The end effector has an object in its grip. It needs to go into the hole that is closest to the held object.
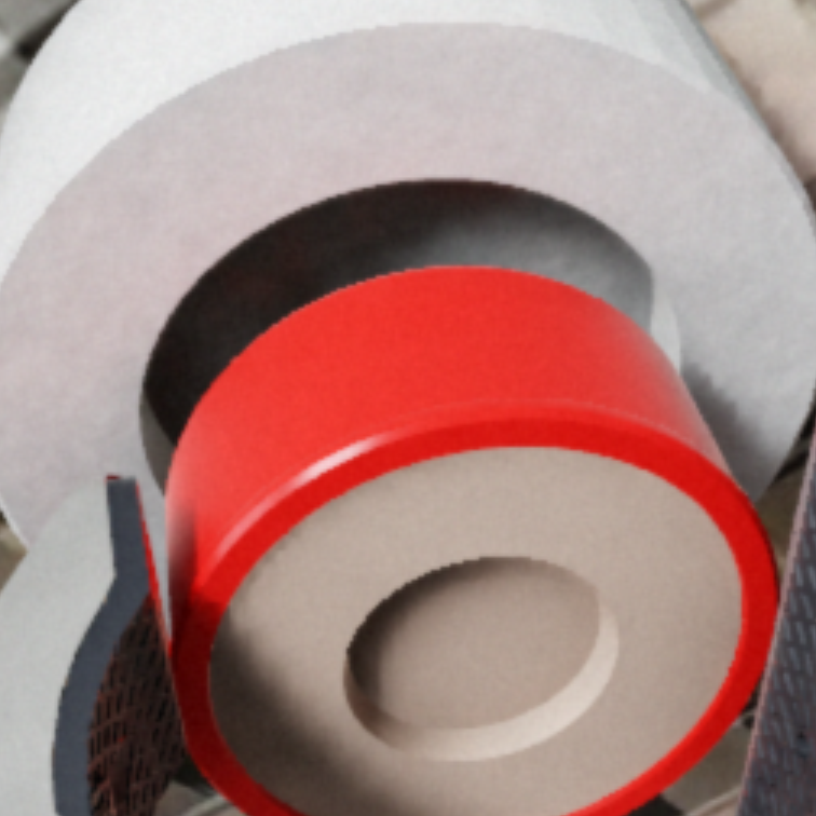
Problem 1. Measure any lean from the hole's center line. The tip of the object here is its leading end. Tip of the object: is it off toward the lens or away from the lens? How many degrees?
Away from the lens, 7°

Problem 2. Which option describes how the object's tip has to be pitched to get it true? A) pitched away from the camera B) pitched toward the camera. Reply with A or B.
B

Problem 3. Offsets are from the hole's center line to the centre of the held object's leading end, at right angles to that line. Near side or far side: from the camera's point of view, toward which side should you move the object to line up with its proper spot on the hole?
Near side
